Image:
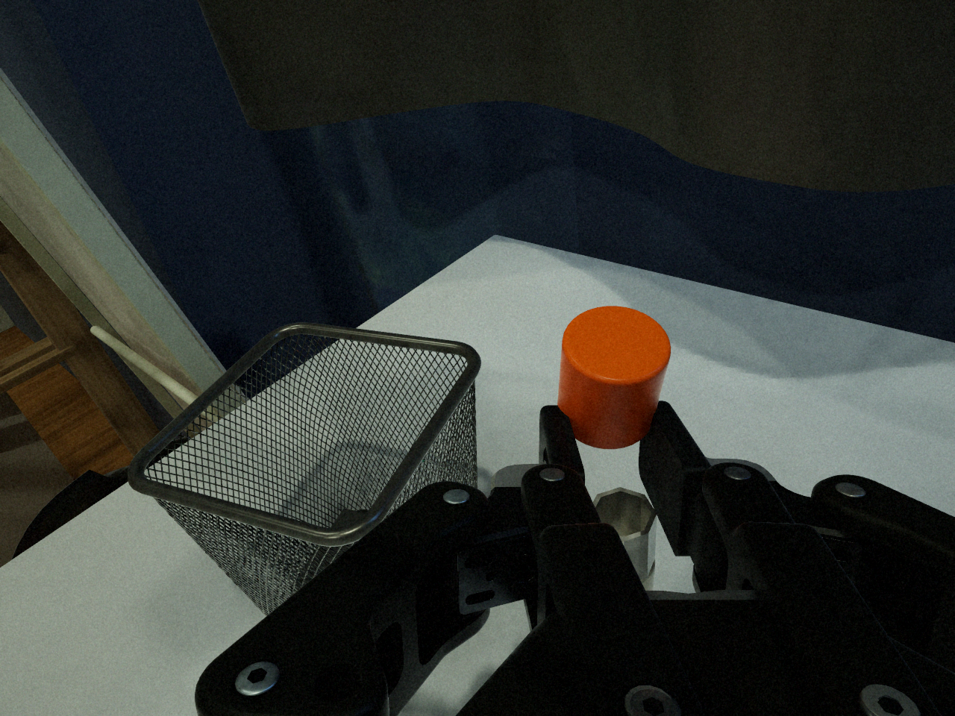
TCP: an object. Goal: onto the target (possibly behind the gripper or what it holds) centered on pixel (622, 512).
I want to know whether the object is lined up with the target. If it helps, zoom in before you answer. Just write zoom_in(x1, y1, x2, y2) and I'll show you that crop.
zoom_in(410, 290, 770, 650)
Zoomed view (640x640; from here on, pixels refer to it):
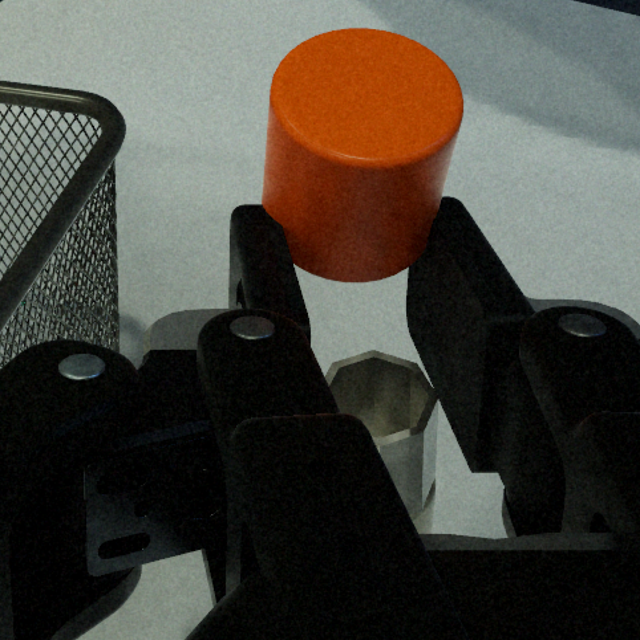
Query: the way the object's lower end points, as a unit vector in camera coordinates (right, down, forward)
[0.05, 0.67, 0.74]
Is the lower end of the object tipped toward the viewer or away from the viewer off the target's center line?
Away
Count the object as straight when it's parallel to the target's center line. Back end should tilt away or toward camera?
away
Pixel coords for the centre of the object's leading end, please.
[346, 215]
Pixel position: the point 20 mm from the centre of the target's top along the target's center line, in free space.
[375, 309]
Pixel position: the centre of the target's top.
[376, 395]
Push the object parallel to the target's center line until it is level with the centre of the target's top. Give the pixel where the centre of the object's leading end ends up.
[352, 381]
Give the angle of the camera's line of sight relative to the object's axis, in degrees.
38 deg
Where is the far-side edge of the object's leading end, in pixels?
[346, 151]
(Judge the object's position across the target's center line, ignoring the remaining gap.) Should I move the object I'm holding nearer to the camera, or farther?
I should move it nearer.
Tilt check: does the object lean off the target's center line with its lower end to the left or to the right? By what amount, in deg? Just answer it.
Left, 7 deg
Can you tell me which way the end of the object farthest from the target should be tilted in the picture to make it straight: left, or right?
Left
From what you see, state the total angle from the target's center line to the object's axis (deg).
12 deg
